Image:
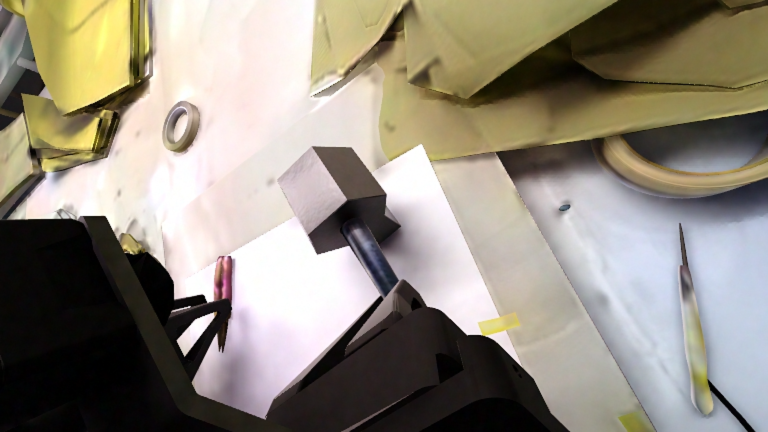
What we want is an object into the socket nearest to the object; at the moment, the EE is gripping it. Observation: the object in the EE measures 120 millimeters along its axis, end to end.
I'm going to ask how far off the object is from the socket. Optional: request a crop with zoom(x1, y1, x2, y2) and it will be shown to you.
zoom(280, 190, 390, 300)
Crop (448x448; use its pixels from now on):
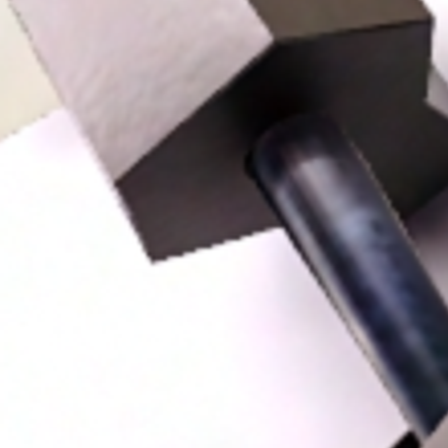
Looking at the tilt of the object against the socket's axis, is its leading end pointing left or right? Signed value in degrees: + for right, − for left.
1.0
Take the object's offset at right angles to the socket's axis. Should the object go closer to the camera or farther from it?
Farther
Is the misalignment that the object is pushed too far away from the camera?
No
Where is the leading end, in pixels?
(288, 137)
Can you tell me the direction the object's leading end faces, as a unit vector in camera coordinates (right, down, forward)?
[-0.52, -0.76, 0.38]
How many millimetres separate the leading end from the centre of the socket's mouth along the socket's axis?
1.3 mm
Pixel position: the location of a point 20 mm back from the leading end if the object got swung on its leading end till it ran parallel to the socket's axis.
(355, 240)
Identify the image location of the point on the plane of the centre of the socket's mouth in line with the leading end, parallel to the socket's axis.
(284, 131)
